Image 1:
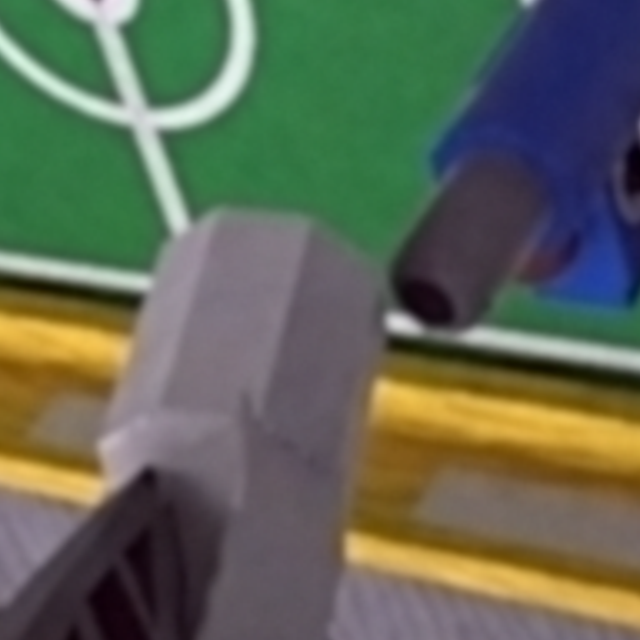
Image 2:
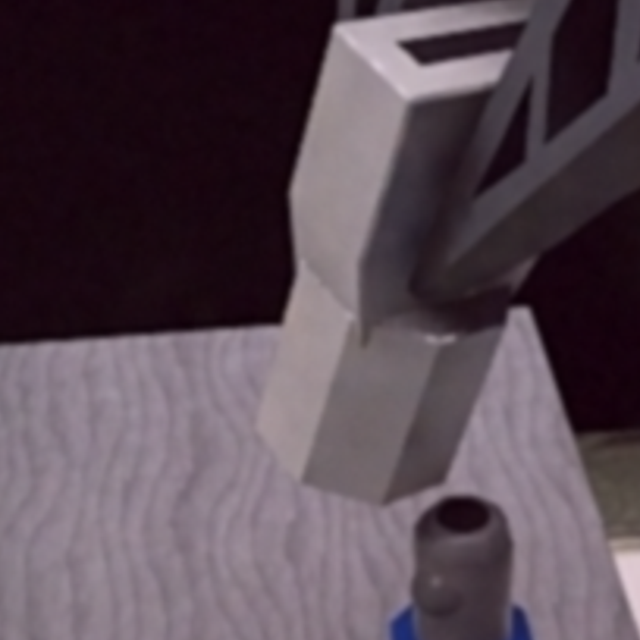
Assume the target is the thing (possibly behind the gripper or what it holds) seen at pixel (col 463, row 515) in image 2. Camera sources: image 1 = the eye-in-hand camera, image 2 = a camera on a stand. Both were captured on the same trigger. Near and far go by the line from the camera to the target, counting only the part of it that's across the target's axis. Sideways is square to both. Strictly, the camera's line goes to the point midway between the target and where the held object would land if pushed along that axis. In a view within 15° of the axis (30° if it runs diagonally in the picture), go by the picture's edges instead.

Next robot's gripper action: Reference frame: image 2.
Swing the grasped object's back end 15.1° left and 7.1° farther from the camera, pivoting on its leading end. Shift the grasped object 8.8 mm right and 4.2 mm closer to the camera. Then push it straight on.
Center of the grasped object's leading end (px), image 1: x=277, y=284
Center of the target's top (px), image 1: x=428, y=303
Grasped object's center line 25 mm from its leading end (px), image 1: x=194, y=584
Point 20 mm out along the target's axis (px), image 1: x=298, y=501
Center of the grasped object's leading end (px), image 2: x=355, y=431
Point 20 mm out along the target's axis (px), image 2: x=466, y=309
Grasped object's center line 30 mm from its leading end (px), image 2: x=454, y=135
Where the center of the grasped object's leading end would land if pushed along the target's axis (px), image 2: x=357, y=485
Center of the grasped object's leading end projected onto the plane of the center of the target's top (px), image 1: x=313, y=234
